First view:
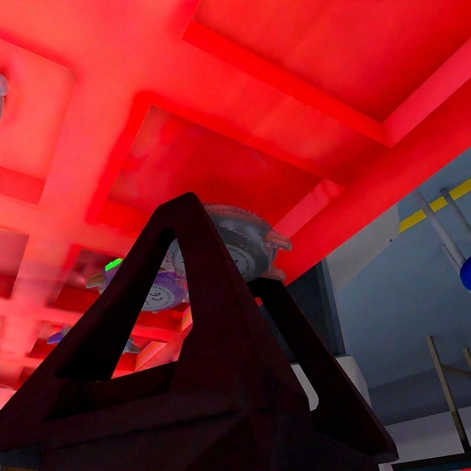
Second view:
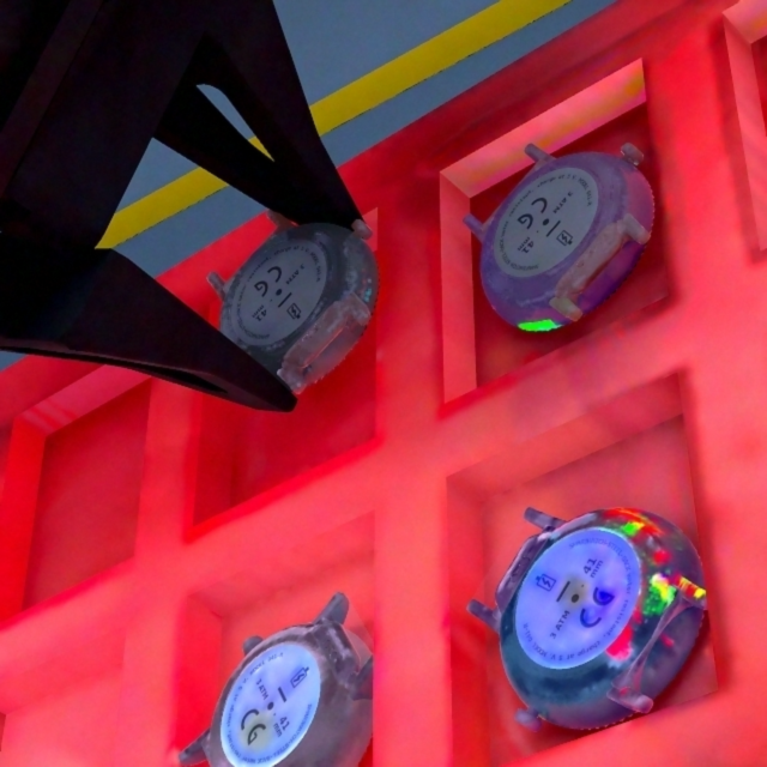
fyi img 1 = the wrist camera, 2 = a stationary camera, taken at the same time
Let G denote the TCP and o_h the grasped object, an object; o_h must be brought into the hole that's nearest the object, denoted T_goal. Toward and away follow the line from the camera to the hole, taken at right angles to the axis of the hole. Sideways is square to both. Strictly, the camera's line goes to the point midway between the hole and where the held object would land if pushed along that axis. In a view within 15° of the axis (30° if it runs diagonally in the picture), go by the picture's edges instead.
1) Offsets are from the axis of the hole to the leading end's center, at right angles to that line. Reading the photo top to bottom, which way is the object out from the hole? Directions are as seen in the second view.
Toward the top
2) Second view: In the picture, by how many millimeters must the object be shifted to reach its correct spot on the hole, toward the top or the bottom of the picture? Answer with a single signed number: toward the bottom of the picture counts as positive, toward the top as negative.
+12 mm
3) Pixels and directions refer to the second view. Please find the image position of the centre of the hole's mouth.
(286, 365)
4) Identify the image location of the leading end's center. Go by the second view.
(307, 315)
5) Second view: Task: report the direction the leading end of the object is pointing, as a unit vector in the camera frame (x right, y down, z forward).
[0.58, 0.45, 0.68]
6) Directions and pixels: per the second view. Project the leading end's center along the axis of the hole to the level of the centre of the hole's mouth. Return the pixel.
(322, 325)
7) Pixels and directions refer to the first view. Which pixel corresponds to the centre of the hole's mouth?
(216, 204)
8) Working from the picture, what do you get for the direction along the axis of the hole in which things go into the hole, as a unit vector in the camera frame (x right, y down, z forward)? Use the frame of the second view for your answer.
[0.64, 0.48, 0.60]
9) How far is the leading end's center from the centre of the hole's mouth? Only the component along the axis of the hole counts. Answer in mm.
5 mm
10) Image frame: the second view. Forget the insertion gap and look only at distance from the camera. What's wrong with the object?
Too close to the camera.
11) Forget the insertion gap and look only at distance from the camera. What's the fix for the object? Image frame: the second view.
Move it away from the camera.
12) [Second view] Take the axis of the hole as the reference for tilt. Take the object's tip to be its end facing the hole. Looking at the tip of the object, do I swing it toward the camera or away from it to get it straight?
Toward
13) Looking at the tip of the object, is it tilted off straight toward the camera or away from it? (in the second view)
Away
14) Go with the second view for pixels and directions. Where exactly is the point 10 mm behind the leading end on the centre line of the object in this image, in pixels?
(281, 294)
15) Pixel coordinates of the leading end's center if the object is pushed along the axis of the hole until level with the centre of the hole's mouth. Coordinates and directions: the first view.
(218, 226)
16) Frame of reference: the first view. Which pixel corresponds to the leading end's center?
(218, 237)
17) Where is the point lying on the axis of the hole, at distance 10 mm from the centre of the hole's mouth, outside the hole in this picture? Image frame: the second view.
(257, 344)
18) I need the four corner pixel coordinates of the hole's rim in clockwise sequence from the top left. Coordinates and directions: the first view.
(149, 101), (346, 187), (256, 266), (94, 220)
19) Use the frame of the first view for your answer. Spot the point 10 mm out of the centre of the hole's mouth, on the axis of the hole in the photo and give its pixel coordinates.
(216, 227)
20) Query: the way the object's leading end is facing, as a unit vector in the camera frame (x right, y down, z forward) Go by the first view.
[0.07, -0.82, 0.57]
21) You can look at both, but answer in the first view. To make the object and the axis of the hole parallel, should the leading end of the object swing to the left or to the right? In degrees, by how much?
left, 6°
